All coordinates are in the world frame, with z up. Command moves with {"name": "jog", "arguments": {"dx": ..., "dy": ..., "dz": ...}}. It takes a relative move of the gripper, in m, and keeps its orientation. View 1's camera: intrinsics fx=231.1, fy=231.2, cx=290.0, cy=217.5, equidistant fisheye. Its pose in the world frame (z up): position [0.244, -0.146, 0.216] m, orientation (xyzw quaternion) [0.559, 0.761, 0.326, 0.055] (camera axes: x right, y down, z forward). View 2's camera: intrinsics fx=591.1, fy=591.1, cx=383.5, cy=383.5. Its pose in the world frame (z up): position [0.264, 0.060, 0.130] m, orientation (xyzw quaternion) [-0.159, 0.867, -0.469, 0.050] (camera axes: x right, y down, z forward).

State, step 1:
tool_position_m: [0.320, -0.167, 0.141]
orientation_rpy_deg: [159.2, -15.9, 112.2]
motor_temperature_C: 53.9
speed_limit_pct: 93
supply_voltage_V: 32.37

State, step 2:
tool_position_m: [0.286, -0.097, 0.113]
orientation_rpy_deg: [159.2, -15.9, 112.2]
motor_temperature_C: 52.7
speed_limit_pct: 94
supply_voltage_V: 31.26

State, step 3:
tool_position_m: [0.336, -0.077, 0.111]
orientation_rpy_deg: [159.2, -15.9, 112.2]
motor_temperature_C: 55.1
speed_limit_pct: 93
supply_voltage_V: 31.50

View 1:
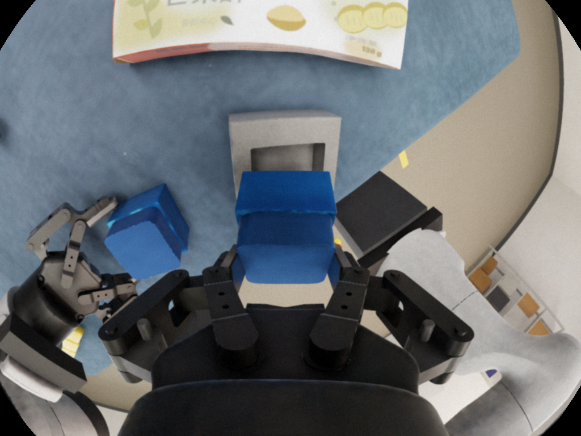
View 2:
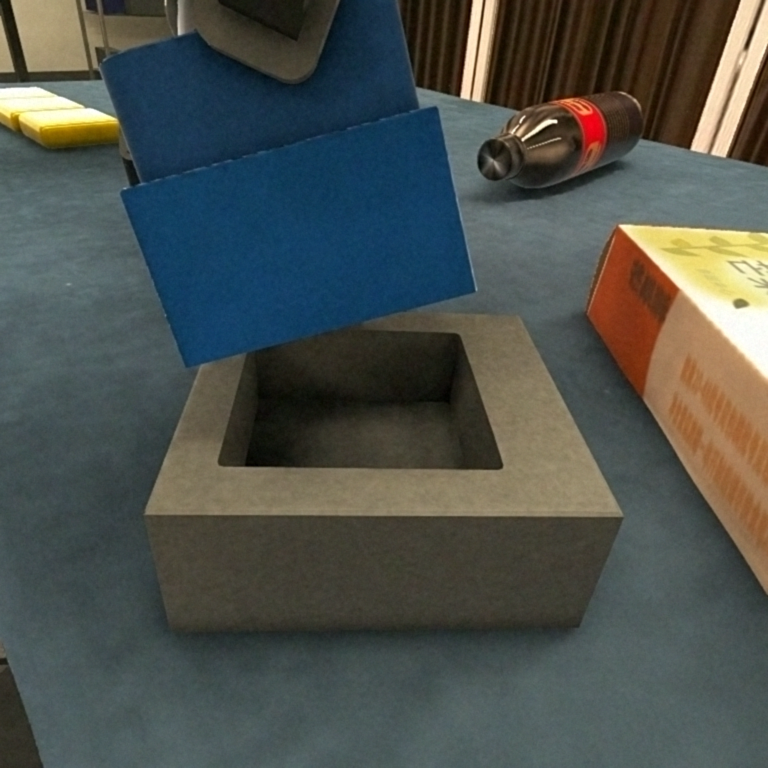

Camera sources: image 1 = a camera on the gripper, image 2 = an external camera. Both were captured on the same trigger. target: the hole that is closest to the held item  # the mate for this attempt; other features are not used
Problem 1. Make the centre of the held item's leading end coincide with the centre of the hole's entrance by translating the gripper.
{"name": "jog", "arguments": {"dx": -0.011, "dy": 0.005, "dz": -0.021}}
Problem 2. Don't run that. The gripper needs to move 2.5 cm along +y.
{"name": "jog", "arguments": {"dx": 0.000, "dy": 0.025, "dz": 0.000}}
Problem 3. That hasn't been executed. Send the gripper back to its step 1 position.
{"name": "jog", "arguments": {"dx": -0.016, "dy": -0.090, "dz": 0.030}}
